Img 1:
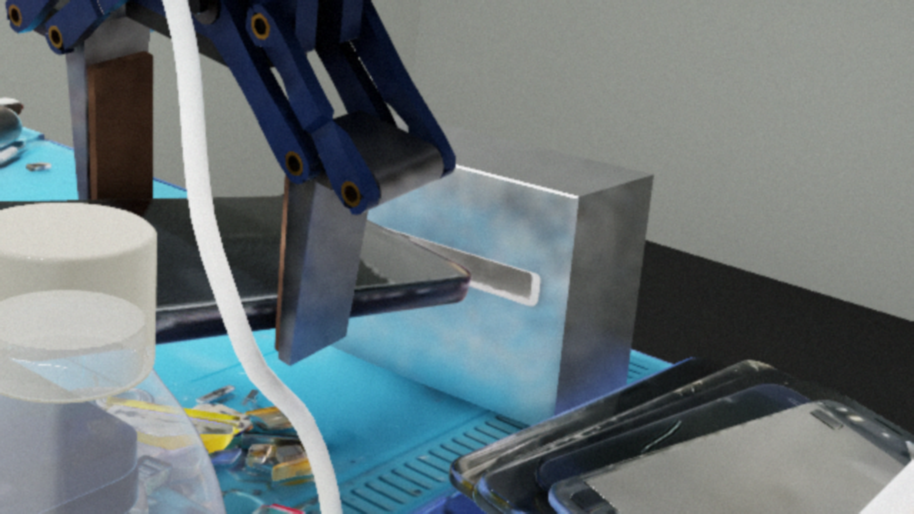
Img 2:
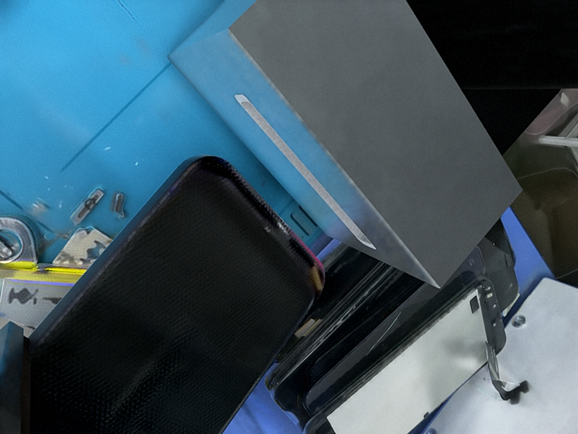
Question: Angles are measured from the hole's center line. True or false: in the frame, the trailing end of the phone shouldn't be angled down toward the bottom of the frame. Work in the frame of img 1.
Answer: False
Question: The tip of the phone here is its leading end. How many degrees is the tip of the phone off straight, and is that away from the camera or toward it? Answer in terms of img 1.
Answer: 5°, away from the camera
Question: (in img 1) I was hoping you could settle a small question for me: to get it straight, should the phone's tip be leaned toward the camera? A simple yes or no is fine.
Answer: Yes
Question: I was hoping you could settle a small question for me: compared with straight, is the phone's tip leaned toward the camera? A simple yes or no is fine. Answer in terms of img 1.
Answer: No
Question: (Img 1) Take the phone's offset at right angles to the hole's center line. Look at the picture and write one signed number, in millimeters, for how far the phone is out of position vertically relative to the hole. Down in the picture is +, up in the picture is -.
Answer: -9 mm
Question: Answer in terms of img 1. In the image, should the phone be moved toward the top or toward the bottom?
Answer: Bottom
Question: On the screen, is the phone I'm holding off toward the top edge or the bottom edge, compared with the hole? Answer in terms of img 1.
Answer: top
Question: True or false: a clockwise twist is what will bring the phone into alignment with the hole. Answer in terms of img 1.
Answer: False
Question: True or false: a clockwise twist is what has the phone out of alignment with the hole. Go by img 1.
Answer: True
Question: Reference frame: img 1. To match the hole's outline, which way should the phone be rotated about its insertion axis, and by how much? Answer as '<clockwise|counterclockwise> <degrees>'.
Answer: counterclockwise 8
